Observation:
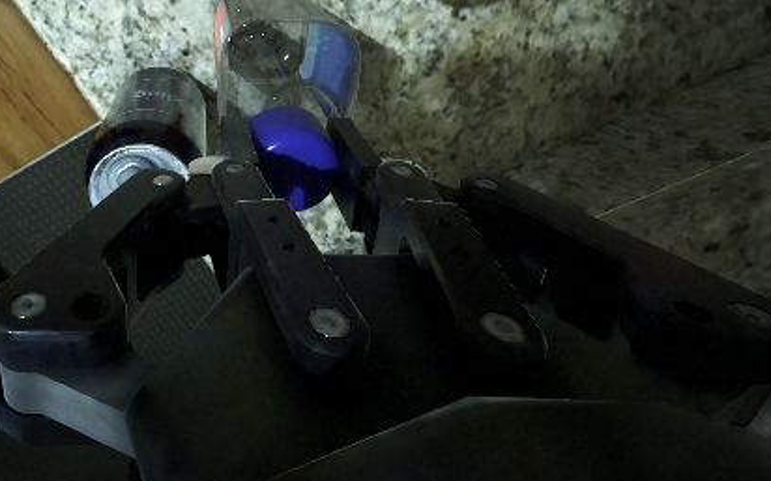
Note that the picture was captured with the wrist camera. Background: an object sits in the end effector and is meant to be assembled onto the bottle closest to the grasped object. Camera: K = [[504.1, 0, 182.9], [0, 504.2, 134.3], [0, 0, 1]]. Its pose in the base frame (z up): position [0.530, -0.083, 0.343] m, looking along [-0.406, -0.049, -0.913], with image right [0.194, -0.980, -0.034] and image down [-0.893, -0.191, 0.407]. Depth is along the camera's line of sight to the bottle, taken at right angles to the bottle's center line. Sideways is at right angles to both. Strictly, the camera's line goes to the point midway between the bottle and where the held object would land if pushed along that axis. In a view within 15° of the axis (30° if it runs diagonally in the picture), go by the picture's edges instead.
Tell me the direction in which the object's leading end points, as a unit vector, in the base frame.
[0.07, 0.07, -1.00]
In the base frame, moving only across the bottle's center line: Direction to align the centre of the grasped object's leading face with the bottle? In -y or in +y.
-y
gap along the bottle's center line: 13.3 mm
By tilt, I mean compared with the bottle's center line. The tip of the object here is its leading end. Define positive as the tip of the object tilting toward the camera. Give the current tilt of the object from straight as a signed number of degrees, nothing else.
5
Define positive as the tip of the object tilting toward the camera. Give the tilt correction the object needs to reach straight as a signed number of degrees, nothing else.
-5
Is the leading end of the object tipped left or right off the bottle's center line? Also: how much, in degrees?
1° left
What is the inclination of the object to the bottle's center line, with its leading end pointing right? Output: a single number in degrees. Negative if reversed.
-1
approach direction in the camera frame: [0.03, -0.41, 0.91]
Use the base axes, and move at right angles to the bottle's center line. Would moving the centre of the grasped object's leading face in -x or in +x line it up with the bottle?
+x
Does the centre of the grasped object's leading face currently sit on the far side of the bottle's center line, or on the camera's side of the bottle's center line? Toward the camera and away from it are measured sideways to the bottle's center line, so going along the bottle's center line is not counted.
camera's side
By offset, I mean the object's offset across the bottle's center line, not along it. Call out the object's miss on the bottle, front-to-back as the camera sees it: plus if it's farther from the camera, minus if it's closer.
-5.1 mm
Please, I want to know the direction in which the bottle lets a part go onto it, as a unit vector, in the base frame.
[0.00, 0.00, -1.00]
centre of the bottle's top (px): (308, 131)
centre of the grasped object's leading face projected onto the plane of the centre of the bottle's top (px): (276, 131)
